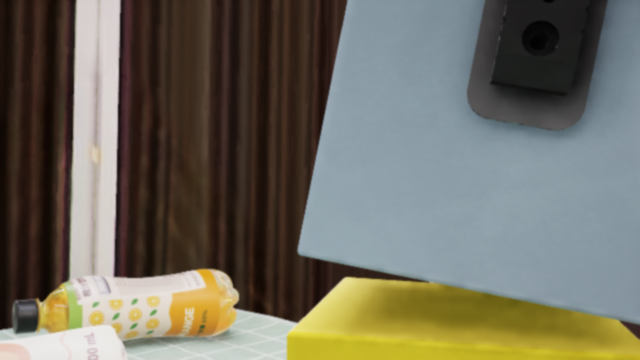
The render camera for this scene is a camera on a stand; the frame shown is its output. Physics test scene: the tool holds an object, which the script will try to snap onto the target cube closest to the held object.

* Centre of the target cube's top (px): (464,306)
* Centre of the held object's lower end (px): (464,270)
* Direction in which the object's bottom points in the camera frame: [-0.19, 0.98, 0.03]
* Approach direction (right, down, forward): [-0.03, 1.00, 0.01]
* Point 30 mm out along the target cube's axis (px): (468,182)
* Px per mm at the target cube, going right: 4.2
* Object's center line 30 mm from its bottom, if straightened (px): (468,148)
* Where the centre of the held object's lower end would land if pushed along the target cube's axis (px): (463,304)
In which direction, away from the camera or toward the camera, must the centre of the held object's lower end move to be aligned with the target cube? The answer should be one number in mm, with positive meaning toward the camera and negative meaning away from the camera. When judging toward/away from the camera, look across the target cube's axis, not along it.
1.7
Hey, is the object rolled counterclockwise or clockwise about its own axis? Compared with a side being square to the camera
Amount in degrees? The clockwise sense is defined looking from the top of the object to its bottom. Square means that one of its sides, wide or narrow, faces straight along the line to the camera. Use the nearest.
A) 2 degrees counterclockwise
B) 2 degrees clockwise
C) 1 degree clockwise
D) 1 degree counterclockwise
A
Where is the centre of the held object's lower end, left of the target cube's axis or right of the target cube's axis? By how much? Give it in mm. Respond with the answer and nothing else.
Left, 0.2 mm
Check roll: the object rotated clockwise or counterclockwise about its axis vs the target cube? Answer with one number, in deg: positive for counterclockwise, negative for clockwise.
0
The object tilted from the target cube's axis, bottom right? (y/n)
No
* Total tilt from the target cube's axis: 9 degrees
